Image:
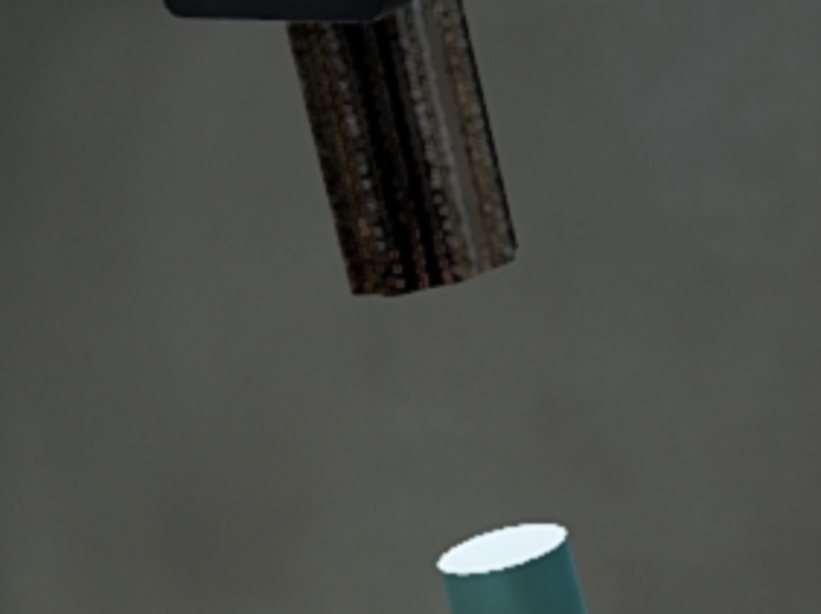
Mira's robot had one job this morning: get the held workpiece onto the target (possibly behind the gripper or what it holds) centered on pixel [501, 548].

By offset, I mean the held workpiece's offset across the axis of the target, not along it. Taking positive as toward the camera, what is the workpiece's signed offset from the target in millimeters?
-3.6 mm
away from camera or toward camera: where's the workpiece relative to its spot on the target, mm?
away from camera, 3.6 mm
